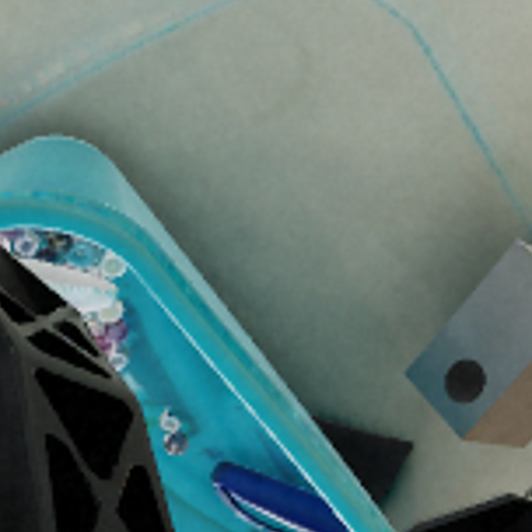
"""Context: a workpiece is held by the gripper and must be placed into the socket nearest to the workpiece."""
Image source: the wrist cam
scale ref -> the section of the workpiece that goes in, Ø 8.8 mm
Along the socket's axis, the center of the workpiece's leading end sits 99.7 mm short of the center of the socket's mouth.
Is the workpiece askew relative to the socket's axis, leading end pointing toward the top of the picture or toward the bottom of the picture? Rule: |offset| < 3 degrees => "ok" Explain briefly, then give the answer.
Leading end at [110, 294]
10 mm back along its center line: [68, 291]
If it were straight, that would be at [63, 280]
The difference has a component of 9.2 px toward the bottom of the picture
At about 6.58 px/mm, that's 9.2 / 6.58 = 1.4 mm
Its back end leans asin(1.4 / 10) = 8° that way, so its leading end points toward the top of the picture
Final answer: Up
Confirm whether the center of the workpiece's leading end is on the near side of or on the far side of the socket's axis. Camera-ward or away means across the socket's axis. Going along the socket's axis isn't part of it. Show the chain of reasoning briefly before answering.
Leading end at [110, 294], socket at [465, 381]
Gap along the axis ≈ 99.7 mm
Pushed straight in, it lands at [432, 375]
Its miss has a component of 33.1 px to the far side
Scale that way ≈ 3.9 px/mm
Offset = 33.1 / 3.9 = 8.5 mm
Final answer: Far side
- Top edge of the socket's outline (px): [470, 359]
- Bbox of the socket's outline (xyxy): [445, 358, 485, 403]
